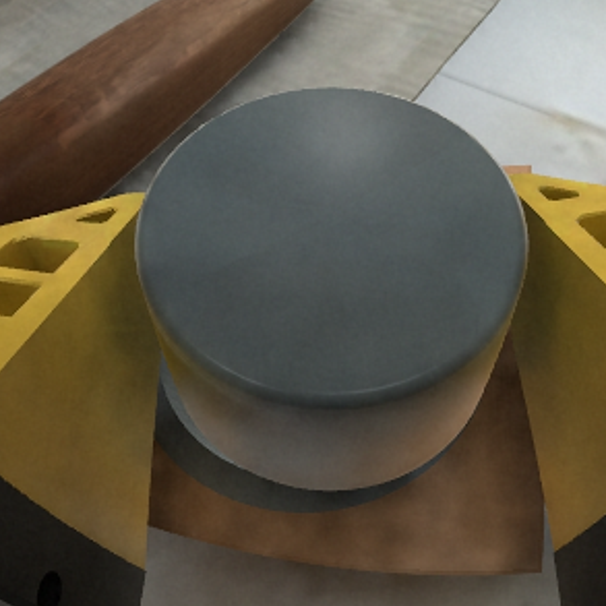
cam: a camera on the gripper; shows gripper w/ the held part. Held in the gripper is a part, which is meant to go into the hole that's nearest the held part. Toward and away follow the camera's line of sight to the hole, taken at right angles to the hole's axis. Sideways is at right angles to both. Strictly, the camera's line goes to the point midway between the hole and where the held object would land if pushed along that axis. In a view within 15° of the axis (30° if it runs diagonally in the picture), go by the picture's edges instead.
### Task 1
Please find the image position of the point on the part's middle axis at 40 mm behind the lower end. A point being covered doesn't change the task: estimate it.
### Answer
(331, 228)
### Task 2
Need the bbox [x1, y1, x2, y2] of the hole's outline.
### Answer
[158, 209, 458, 478]
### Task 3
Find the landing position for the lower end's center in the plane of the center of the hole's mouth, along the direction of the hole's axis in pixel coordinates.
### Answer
(333, 347)
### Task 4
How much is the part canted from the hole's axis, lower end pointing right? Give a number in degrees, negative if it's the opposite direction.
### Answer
-8.6
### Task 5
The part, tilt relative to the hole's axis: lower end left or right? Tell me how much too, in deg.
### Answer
left, 8.6 deg
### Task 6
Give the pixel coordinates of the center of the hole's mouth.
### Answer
(302, 333)
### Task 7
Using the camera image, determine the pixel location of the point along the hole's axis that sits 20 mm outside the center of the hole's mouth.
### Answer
(281, 293)
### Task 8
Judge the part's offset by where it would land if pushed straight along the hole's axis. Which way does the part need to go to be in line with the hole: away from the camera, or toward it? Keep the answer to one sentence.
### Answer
It needs to go away from the camera.
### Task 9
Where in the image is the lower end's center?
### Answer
(330, 339)
